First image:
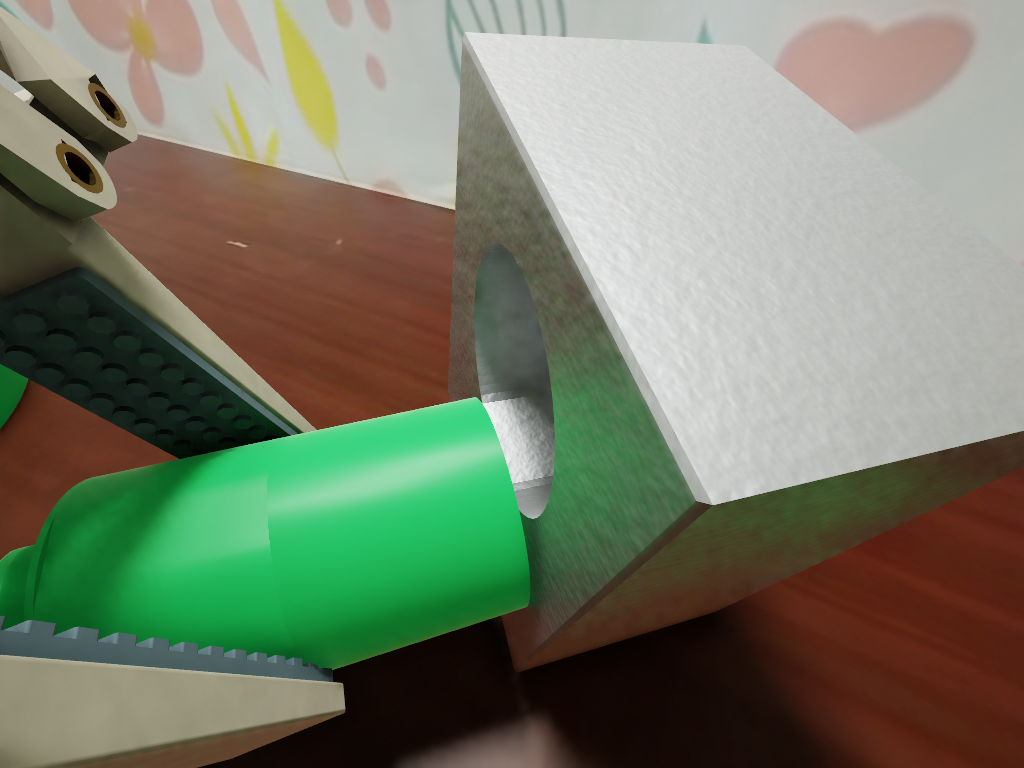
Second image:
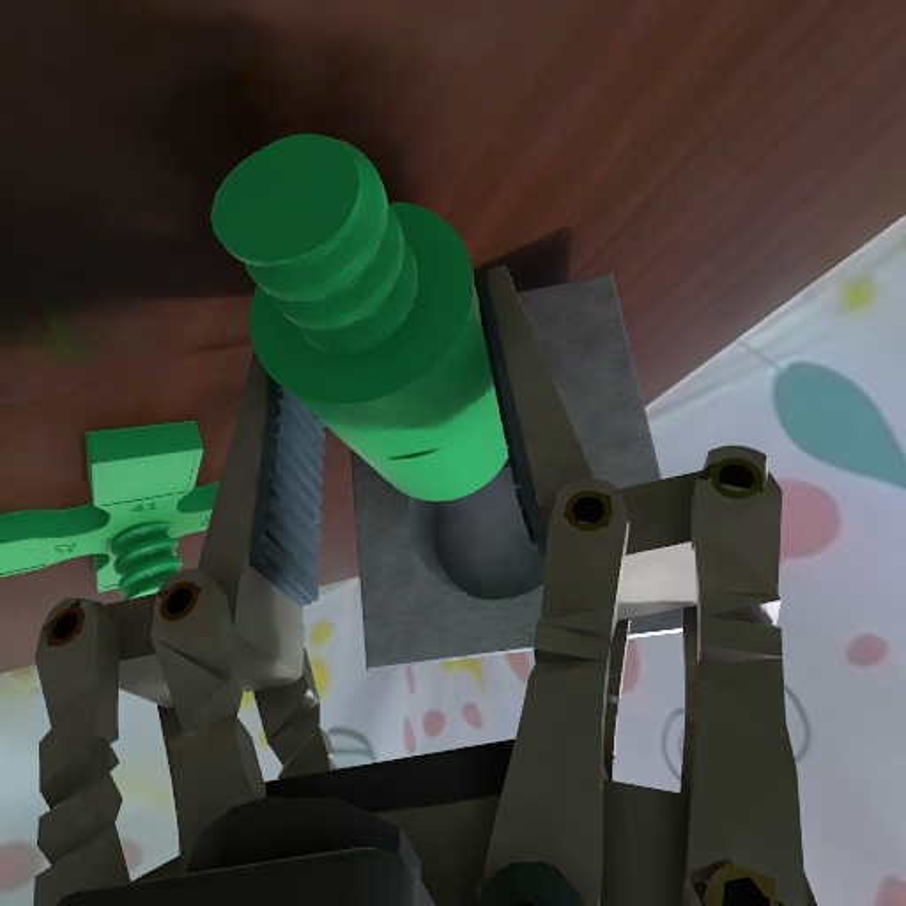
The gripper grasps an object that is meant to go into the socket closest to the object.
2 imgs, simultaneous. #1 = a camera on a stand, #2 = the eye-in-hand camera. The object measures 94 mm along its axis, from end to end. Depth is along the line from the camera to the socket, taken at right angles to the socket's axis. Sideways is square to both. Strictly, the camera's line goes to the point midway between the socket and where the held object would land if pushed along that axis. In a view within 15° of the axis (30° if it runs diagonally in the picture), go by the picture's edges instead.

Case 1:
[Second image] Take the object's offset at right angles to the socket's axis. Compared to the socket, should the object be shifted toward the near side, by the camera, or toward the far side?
Toward the near side, 27.2 mm.
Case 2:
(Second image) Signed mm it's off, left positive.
1.0 mm
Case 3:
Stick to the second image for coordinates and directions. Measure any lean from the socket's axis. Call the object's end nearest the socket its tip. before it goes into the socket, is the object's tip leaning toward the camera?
yes
